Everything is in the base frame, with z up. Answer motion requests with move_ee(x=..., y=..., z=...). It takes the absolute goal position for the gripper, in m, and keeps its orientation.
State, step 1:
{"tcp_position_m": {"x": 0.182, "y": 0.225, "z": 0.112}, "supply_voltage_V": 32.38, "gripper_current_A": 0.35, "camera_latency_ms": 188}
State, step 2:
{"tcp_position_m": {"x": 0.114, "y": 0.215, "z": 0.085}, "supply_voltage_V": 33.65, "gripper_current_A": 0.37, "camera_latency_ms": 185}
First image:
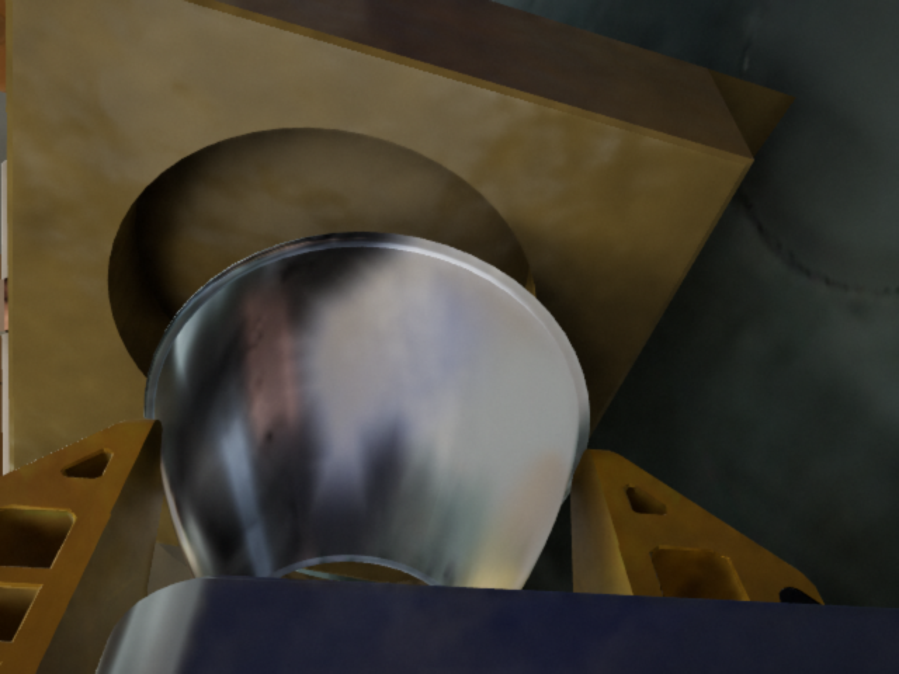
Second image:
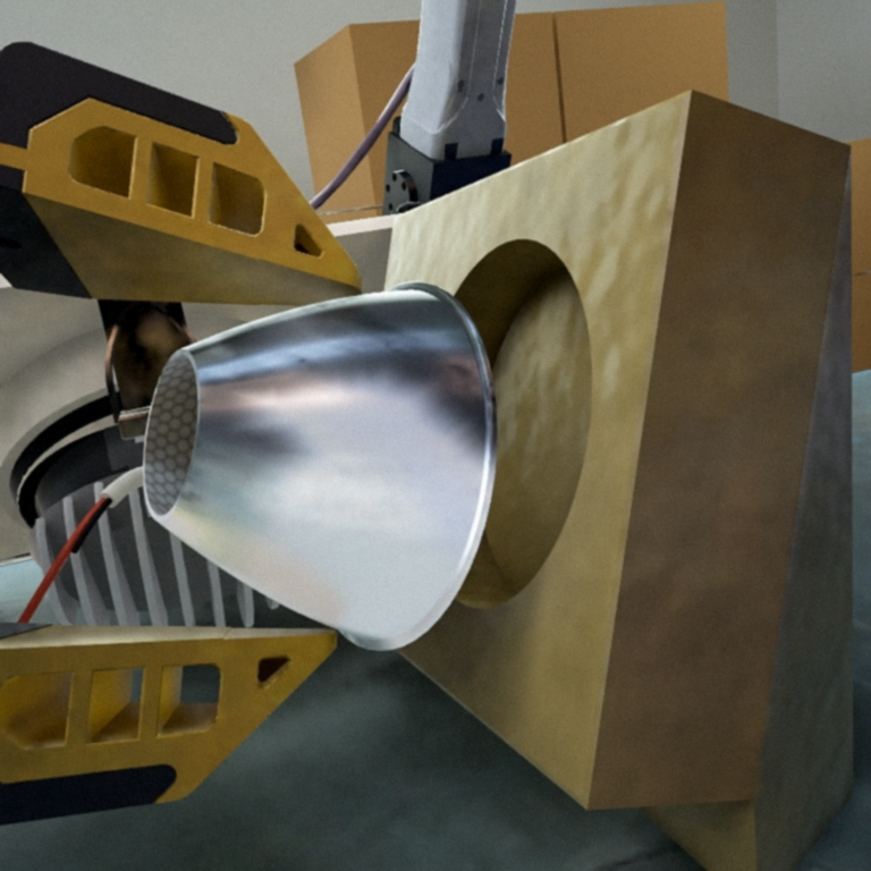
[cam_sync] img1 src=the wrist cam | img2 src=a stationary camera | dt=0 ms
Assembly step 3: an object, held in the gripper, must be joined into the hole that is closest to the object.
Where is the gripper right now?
{"x": 0.114, "y": 0.215, "z": 0.085}
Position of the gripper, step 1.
{"x": 0.182, "y": 0.225, "z": 0.112}
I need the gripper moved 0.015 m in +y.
move_ee(x=0.114, y=0.230, z=0.085)
